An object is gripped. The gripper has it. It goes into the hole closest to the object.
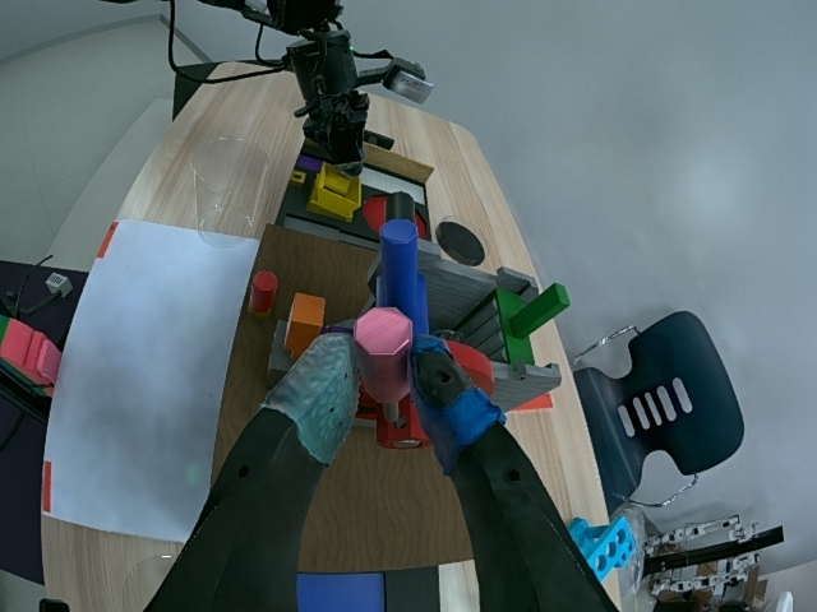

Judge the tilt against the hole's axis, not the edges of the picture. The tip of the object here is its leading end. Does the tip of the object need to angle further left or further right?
Further right
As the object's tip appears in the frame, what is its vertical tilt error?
Tip tilted down
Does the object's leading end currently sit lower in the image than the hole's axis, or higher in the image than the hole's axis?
lower
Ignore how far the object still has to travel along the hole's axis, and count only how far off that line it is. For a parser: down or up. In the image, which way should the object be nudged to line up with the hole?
up
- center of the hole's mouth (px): [399, 421]
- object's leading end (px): [391, 417]
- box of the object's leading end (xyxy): [385, 411, 398, 423]
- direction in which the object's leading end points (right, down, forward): [-0.01, 0.59, 0.81]
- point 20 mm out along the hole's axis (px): [385, 406]
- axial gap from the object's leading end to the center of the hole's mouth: 0.0122 m
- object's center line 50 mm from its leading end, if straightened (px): [337, 358]
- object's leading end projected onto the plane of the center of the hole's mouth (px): [399, 425]
